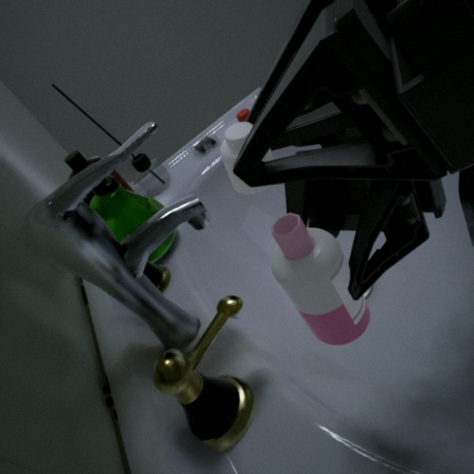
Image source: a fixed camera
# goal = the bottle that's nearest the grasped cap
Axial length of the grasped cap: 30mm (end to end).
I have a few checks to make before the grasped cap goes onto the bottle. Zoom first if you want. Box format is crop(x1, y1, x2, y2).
crop(200, 130, 360, 290)
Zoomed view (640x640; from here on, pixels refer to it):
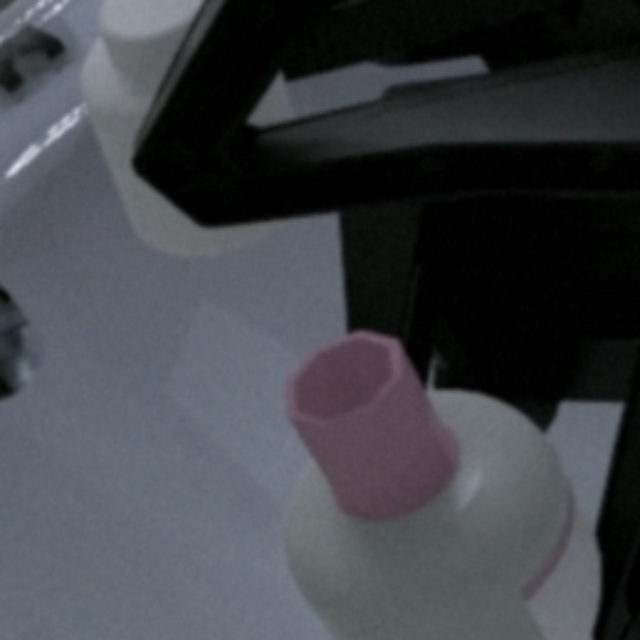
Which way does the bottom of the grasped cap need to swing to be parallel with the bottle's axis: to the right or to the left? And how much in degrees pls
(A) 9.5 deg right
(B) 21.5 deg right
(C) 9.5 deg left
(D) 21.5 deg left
A
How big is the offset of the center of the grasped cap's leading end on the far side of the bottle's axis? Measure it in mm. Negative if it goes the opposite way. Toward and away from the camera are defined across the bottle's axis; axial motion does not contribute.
5
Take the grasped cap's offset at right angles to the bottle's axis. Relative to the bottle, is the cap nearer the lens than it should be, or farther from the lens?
Farther
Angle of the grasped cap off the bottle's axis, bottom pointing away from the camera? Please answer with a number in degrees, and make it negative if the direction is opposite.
9.9
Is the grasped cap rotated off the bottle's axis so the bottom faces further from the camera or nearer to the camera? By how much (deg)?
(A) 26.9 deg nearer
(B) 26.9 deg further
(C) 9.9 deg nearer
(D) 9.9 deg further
D
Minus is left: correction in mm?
2 mm
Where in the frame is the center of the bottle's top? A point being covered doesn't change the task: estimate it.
(342, 378)
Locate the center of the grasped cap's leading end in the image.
(217, 191)
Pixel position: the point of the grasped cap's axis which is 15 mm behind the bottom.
(187, 100)
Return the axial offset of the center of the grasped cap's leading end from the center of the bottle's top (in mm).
33
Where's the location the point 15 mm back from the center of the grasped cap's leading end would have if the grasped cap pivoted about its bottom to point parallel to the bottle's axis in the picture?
(163, 100)
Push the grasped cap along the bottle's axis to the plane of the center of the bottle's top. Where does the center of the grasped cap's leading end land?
(319, 366)
